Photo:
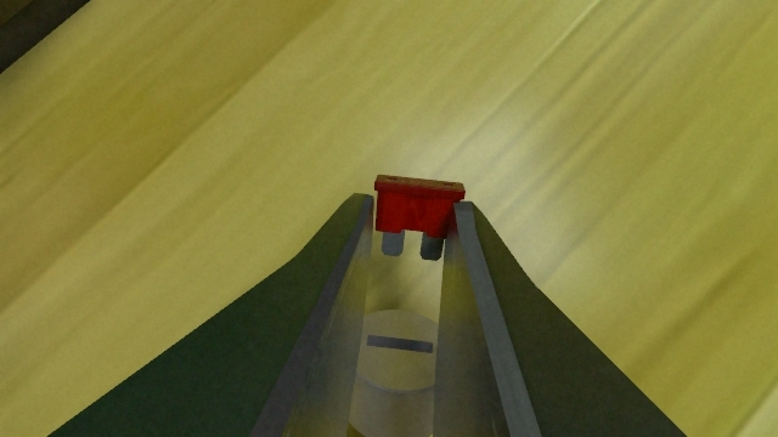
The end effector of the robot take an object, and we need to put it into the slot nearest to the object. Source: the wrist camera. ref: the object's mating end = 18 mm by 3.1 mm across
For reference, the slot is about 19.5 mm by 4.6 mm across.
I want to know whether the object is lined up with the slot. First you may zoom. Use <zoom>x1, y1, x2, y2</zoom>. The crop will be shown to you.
<zoom>300, 140, 590, 430</zoom>
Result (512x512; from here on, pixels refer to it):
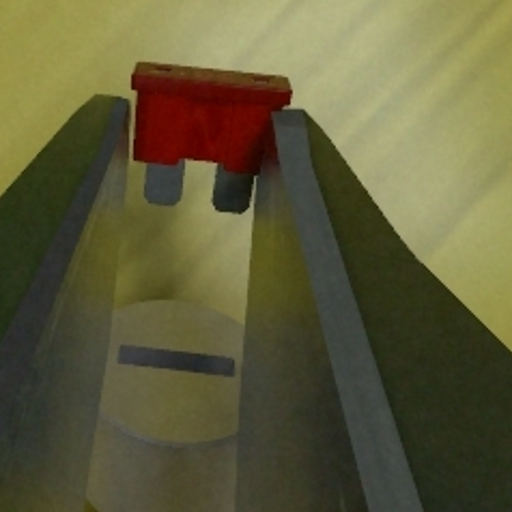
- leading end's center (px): (195, 208)
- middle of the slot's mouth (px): (176, 360)
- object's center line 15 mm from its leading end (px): (207, 108)
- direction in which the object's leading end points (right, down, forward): [-0.08, 0.89, 0.44]
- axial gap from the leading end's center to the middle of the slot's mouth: 31.8 mm
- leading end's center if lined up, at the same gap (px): (197, 189)
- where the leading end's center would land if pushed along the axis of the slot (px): (173, 387)
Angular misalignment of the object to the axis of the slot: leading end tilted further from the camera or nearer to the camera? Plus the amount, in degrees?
further, 5.3 degrees
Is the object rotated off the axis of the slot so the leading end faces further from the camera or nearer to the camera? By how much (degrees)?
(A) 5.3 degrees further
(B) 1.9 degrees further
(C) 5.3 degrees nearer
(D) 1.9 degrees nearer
A
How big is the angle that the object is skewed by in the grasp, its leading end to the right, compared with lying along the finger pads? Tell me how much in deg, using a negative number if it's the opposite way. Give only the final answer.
0.5
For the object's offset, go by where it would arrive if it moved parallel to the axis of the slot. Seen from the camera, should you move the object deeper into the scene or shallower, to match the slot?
Deeper
